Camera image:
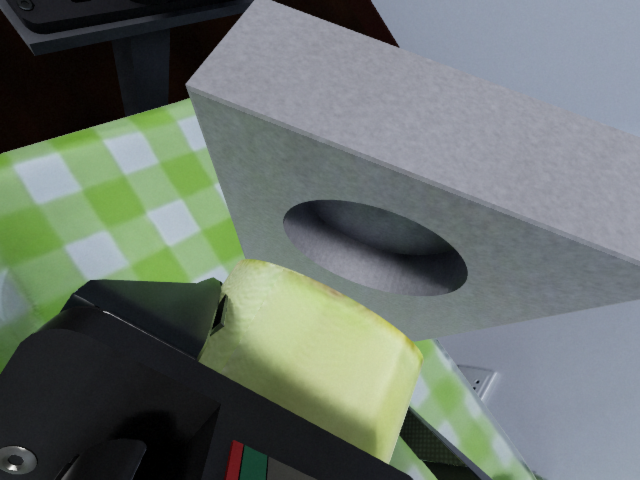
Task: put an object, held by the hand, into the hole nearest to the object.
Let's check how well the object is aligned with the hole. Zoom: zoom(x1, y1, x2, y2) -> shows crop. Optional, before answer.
zoom(180, 80, 570, 470)
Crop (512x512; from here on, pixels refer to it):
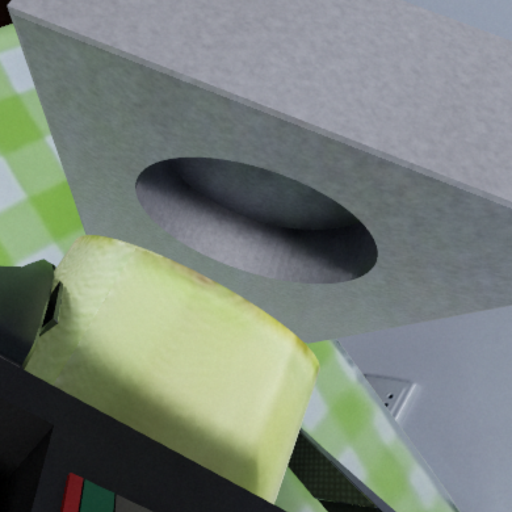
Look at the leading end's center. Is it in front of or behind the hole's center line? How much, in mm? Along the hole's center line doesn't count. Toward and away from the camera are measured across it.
4.2 mm in front
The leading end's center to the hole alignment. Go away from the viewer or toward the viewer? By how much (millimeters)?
4.2 mm away
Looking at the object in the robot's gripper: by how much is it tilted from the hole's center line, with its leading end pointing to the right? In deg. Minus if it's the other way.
+6
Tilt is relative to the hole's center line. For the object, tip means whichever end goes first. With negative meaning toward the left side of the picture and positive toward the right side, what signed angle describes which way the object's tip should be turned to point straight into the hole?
-6°
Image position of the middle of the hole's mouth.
(246, 231)
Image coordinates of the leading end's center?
(189, 308)
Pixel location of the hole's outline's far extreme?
(230, 266)
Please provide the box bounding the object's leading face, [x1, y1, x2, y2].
[76, 233, 321, 373]
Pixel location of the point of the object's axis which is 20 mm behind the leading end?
(159, 368)
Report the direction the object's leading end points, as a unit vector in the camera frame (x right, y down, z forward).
[0.46, -0.80, 0.39]
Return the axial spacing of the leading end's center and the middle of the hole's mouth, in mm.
33.5
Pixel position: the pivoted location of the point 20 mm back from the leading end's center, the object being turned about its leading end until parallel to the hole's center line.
(165, 371)
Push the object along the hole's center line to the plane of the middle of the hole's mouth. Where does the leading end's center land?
(223, 218)
